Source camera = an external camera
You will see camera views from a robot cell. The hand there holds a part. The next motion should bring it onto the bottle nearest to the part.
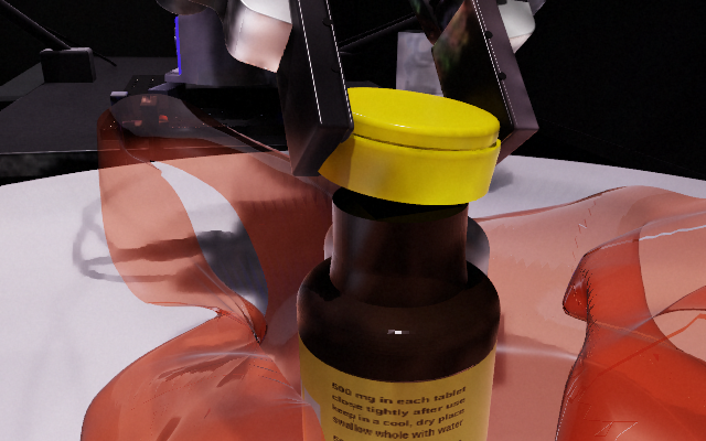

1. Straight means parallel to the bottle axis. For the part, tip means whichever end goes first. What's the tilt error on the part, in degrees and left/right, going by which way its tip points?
7° left

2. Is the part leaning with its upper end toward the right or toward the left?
Its upper end is leaning toward the right.
